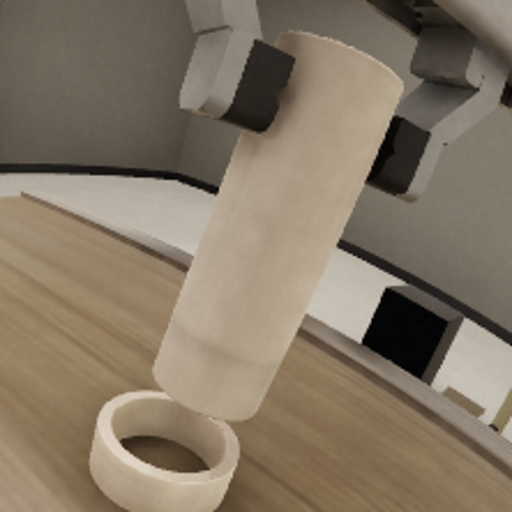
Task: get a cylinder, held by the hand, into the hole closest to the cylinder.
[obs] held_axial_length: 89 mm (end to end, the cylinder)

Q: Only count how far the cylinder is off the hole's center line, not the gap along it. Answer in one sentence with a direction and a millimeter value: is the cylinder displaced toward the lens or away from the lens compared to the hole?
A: It is displaced 2.1 mm away from the lens.
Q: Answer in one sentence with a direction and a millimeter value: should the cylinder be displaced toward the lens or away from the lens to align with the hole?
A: It should be displaced 2.1 mm toward the lens.
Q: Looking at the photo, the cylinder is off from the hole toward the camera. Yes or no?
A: No
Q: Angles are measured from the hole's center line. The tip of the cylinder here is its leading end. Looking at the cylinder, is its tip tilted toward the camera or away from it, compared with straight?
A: toward
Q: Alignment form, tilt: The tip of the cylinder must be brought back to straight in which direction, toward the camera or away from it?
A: The tip must be brought back 3° away from the camera.
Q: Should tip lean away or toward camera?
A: away
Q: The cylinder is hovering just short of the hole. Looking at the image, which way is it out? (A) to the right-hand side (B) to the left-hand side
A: A
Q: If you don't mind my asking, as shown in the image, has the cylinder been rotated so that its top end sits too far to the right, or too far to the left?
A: Its top end sits 5° too far to the right.
